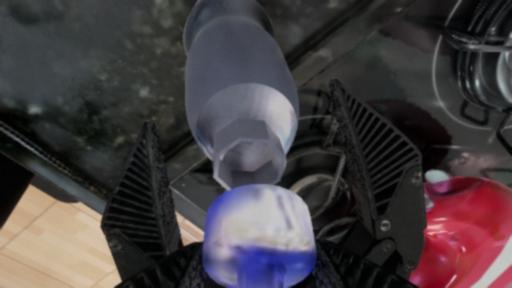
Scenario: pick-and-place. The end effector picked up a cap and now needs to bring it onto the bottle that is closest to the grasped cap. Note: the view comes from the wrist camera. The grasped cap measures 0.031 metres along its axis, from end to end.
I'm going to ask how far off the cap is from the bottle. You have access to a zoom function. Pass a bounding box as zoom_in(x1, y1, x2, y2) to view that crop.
zoom_in(120, 28, 380, 288)
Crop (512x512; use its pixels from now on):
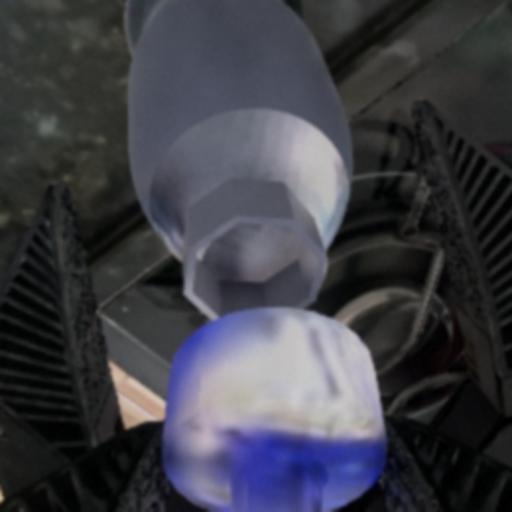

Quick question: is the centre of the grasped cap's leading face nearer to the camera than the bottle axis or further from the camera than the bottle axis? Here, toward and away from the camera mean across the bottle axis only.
Further

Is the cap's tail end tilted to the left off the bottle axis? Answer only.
Yes

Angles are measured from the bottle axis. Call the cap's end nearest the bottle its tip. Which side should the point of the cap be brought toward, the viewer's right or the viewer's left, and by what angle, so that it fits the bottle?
The viewer's left, 6°

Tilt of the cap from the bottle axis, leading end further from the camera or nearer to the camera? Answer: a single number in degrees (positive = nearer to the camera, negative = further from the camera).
5

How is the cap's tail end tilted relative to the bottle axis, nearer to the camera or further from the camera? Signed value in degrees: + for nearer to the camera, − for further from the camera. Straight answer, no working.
-5
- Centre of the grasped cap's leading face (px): (271, 375)
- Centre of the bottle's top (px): (255, 275)
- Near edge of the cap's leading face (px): (258, 304)
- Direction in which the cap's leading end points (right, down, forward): [-0.02, -0.63, 0.77]
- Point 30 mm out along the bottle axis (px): (279, 413)
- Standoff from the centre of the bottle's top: 19.3 mm
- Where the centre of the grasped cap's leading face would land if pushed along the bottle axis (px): (257, 293)
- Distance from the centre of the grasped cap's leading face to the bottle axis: 3.9 mm
